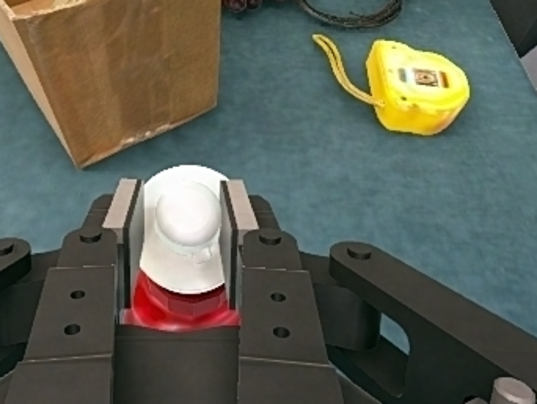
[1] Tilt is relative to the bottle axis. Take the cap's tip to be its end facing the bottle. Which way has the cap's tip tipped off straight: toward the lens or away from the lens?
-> Away from the lens, by 16°.
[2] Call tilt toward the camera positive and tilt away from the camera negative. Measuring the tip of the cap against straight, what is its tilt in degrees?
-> -16°
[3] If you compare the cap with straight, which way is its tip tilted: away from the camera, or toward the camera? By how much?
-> Away from the camera, 16 degrees
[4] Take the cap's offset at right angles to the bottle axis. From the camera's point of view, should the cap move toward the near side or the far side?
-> Toward the near side.
